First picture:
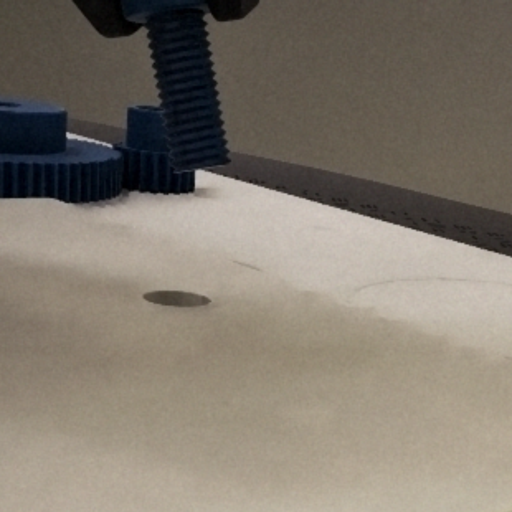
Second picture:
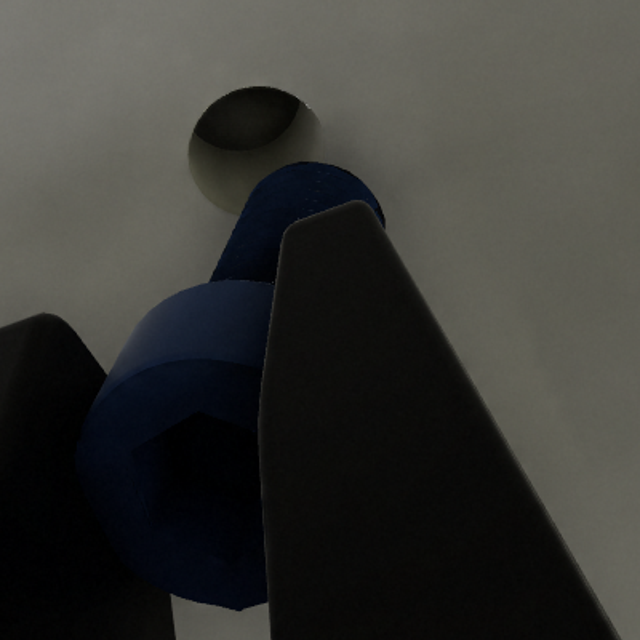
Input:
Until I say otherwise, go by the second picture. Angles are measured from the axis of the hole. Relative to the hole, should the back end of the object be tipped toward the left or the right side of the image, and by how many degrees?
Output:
Toward the right side, 16 degrees
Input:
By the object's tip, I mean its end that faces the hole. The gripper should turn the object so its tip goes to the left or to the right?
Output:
So the tip goes to the left.
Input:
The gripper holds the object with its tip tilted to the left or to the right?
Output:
The tip is tilted to the right.
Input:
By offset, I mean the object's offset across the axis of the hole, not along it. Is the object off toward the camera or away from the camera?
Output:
toward the camera
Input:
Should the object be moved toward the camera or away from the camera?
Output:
away from the camera
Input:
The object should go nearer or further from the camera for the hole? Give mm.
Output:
Further, 1 mm.
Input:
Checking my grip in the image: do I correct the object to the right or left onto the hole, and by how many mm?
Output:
Left, 2 mm
